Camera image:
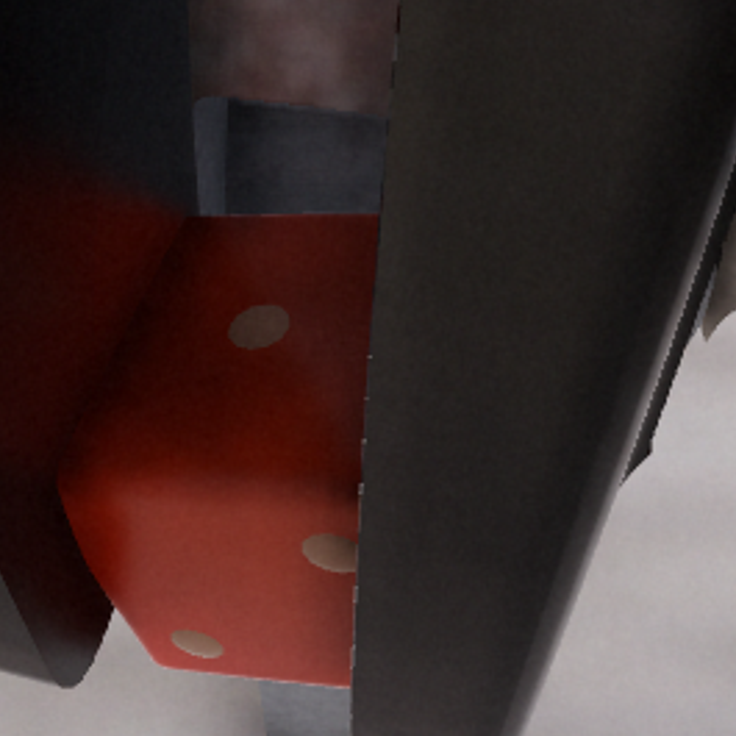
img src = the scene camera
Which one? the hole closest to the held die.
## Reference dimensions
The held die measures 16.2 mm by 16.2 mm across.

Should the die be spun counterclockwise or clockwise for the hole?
Clockwise
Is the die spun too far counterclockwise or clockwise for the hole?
Counterclockwise
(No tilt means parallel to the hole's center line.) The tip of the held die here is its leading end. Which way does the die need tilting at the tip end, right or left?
Left
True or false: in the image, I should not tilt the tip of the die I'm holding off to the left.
False
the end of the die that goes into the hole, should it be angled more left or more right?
left
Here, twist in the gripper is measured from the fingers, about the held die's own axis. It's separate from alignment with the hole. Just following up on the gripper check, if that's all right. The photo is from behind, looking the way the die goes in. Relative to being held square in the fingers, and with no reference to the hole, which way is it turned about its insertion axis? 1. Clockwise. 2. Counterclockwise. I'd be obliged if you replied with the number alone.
2
